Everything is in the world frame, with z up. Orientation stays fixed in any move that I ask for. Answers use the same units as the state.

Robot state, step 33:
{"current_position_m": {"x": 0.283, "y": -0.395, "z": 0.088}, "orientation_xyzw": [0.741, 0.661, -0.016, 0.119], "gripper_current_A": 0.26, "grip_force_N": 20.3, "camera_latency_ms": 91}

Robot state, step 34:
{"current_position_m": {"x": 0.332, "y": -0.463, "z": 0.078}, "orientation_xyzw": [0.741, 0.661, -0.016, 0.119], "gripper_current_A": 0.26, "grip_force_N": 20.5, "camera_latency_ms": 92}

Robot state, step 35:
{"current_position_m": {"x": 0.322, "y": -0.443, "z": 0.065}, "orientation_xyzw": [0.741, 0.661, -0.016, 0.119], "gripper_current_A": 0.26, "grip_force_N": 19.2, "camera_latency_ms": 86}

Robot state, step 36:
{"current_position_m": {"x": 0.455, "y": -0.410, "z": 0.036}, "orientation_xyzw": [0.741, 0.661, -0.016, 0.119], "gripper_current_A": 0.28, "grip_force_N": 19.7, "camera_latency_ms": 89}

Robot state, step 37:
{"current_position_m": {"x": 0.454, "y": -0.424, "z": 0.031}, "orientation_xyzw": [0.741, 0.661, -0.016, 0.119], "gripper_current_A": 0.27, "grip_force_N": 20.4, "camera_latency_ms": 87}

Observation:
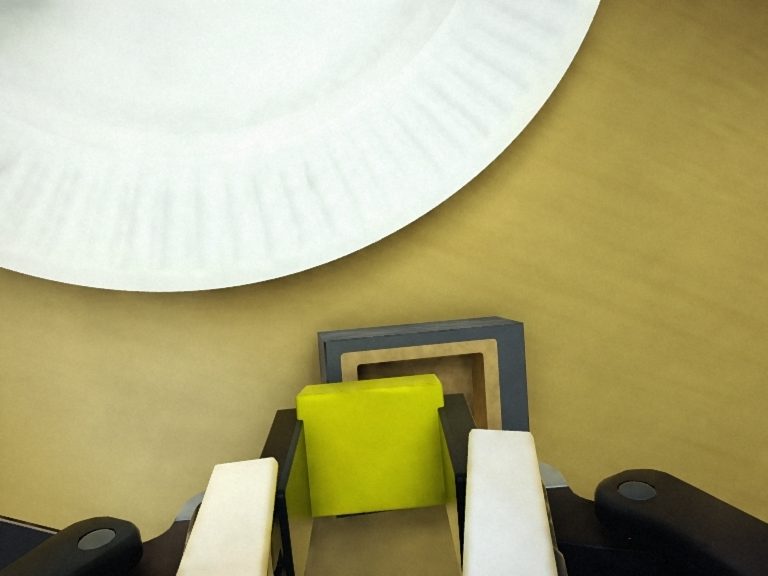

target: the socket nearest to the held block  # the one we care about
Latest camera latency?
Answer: 87 ms
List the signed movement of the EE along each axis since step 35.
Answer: {"x": 0.132, "y": 0.019, "z": -0.034}
